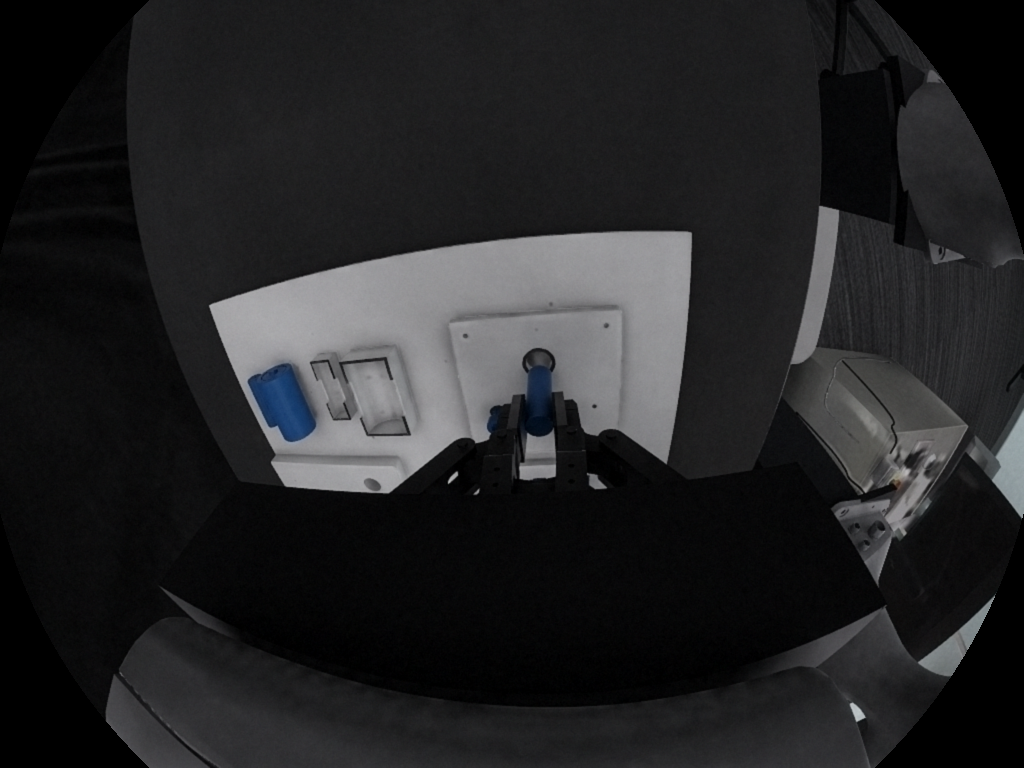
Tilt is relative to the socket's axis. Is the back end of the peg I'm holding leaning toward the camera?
No.

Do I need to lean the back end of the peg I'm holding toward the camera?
Yes.

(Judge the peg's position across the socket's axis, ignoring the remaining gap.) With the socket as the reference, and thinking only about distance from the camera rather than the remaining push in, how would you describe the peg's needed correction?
Closer to the camera

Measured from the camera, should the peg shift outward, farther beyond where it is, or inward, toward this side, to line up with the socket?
Inward

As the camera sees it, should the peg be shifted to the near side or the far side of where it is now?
the near side
